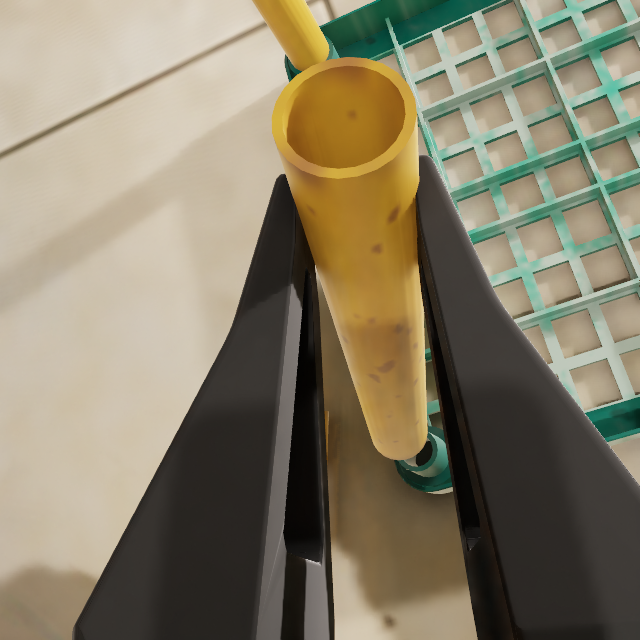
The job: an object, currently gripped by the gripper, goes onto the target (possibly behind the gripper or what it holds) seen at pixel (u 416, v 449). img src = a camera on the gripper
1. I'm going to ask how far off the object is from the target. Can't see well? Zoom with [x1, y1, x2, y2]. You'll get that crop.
[300, 320, 480, 500]
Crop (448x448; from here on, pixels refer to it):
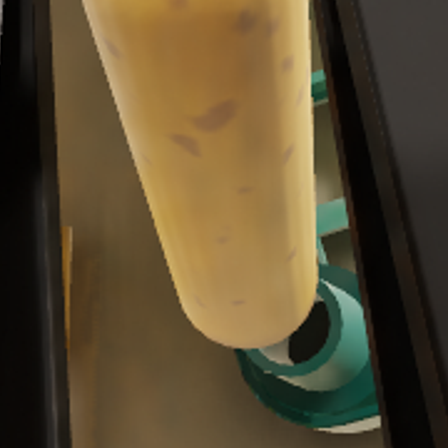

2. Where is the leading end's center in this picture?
(246, 279)

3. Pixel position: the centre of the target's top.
(289, 323)

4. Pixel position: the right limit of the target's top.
(343, 321)

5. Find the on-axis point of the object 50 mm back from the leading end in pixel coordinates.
(228, 176)

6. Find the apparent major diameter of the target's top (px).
108 px

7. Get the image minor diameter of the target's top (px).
104 px

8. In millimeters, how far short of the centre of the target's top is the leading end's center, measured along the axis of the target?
Hard to tell when looking along the axis: about 11 to 40 mm. A look from the side would help.

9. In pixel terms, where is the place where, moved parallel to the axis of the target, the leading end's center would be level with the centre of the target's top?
(270, 292)

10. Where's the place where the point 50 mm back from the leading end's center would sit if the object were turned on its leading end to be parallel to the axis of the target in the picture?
(146, 225)

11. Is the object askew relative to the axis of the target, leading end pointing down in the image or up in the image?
Down

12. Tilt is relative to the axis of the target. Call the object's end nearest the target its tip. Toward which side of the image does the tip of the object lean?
Left

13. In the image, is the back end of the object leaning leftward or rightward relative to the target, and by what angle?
Rightward, 11°

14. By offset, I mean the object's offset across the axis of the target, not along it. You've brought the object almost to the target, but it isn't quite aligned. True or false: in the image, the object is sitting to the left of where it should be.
True

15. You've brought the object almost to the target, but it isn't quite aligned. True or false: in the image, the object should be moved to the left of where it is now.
False

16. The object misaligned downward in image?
No

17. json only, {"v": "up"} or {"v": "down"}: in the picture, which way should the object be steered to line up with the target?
{"v": "down"}
